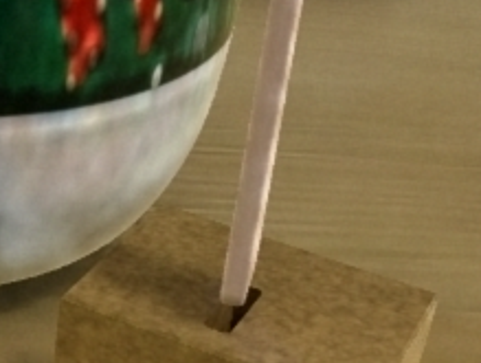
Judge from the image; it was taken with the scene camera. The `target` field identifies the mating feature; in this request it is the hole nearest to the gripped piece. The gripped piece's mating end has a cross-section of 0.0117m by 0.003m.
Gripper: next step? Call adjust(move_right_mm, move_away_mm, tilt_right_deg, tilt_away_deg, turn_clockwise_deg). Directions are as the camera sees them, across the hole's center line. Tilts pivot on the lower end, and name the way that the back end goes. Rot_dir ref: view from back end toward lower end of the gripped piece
adjust(0.1, 0.0, 1, 1, 13)
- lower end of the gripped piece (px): (236, 290)
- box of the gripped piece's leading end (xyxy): [217, 266, 254, 315]
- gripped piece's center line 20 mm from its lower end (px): (260, 149)
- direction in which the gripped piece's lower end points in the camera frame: [-0.07, 0.81, 0.58]
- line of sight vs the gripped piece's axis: 58 deg
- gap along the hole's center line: 2.7 mm
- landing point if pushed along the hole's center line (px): (233, 307)
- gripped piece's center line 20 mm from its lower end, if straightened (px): (263, 149)
